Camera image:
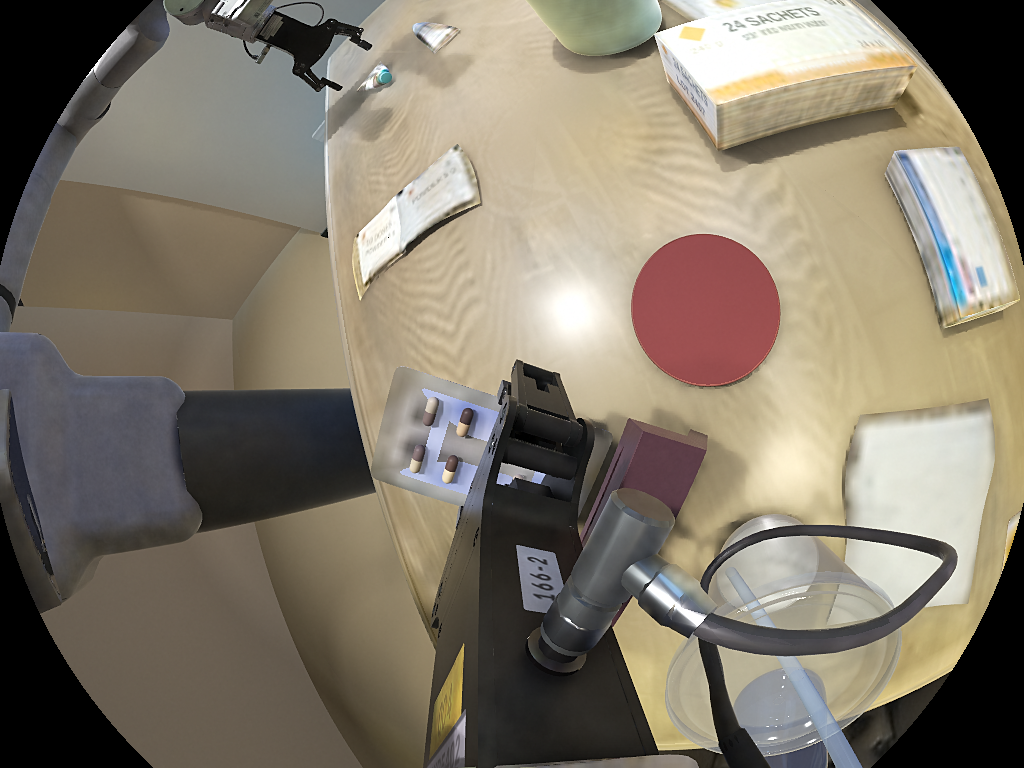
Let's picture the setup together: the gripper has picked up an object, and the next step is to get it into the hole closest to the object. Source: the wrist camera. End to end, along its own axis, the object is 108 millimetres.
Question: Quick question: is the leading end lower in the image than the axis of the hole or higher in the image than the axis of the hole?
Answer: Higher

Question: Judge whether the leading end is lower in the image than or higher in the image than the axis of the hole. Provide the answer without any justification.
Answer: Higher

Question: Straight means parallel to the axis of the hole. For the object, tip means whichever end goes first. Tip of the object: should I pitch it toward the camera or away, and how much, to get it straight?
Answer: Toward, 7°

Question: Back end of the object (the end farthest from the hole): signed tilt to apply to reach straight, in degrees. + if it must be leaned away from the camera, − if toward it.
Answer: 7°

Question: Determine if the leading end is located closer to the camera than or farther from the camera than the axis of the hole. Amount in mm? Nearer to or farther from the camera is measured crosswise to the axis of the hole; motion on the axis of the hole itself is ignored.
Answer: 9.6 mm farther

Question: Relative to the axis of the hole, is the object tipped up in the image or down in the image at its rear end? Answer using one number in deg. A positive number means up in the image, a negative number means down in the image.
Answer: -1

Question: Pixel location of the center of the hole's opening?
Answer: [600, 502]

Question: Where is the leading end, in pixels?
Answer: [592, 486]

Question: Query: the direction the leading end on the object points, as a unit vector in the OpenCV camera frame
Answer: [0.94, 0.31, 0.12]

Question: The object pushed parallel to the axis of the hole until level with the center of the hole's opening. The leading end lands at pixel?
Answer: [597, 487]
